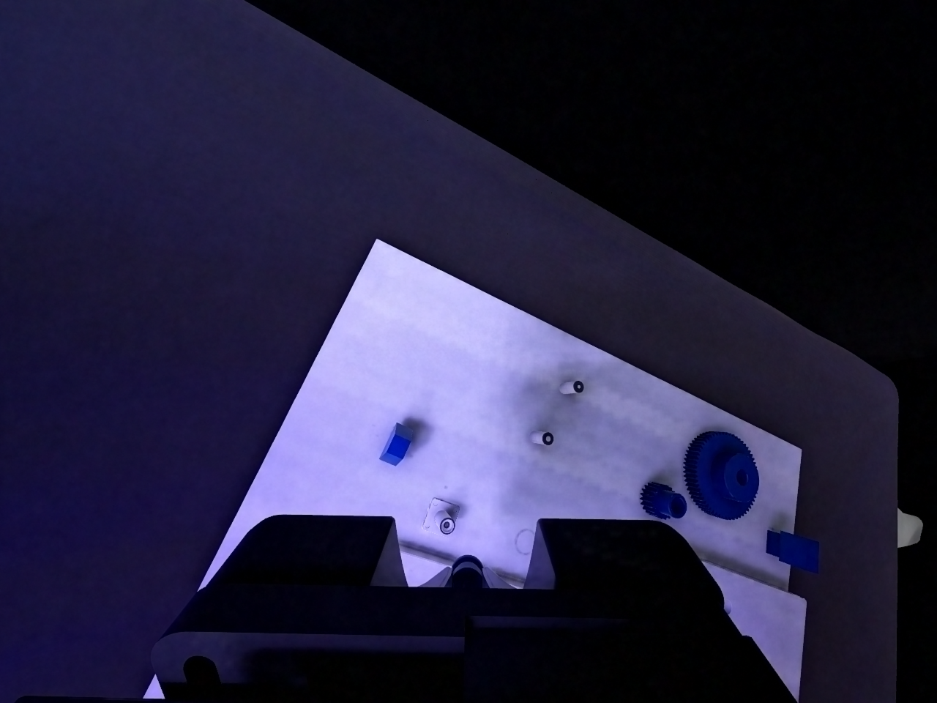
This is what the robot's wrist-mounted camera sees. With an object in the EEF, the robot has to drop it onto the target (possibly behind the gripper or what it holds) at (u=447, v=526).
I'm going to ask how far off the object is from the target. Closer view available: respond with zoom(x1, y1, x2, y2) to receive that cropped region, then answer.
zoom(430, 500, 550, 620)
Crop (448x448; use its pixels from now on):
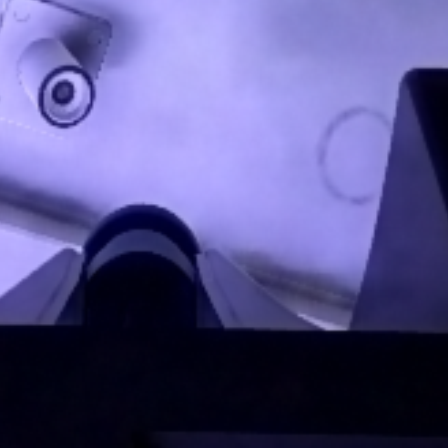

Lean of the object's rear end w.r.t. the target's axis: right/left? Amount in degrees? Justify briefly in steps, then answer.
Leading end at (141, 272)
10 mm back along its center line: (142, 307)
If it were straight, that would be at (168, 312)
The difference has a component of 25.4 px left
At about 8.93 px/mm, that's 25.4 / 8.93 = 2.8 mm
Its rear end leans asin(2.8 / 10) = 16° that way, so its leading end points right
Answer: Left, 16 deg

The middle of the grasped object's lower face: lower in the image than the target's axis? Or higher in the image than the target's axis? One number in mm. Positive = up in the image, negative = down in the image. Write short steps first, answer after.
Leading end at (141, 272), target at (67, 97)
Gap along the axis ≈ 37.0 mm
Pushed straight on, it lands at (67, 157)
Its miss has a component of 60.6 px down in the image
Scale that way ≈ 7.52 px/mm
Offset = 60.6 / 7.52 = 8.1 mm
Answer: -8.1
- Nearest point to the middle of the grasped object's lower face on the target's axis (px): (141, 196)
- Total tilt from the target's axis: 17 deg
